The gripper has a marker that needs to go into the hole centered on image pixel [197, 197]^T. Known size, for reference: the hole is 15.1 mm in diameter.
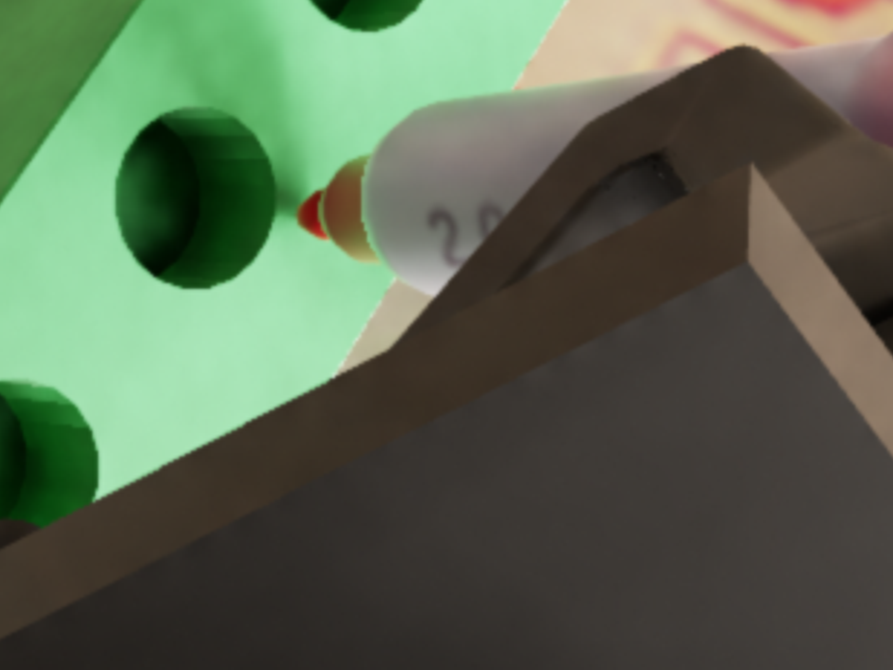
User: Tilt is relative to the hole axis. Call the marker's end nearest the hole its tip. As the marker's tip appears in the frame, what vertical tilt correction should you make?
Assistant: Tip tilted up

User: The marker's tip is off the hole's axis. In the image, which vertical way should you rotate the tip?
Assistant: Up

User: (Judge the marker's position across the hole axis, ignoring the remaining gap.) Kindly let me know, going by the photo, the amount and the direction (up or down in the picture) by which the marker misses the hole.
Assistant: Down, 2 mm

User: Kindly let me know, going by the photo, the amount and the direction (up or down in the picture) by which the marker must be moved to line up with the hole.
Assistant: Up, 2 mm

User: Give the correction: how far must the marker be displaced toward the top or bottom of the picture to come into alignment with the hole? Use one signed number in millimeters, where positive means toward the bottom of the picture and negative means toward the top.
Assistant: -2 mm

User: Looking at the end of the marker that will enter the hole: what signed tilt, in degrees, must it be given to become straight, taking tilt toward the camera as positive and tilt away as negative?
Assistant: -4°

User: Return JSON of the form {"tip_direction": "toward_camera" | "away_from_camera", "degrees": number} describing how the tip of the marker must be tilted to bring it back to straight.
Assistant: {"tip_direction": "away_from_camera", "degrees": 4}

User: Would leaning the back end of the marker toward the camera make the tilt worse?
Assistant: No

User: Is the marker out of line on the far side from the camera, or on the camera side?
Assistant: On the far side from the camera, 10 mm.

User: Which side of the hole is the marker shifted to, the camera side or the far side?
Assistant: The far side, 10 mm.
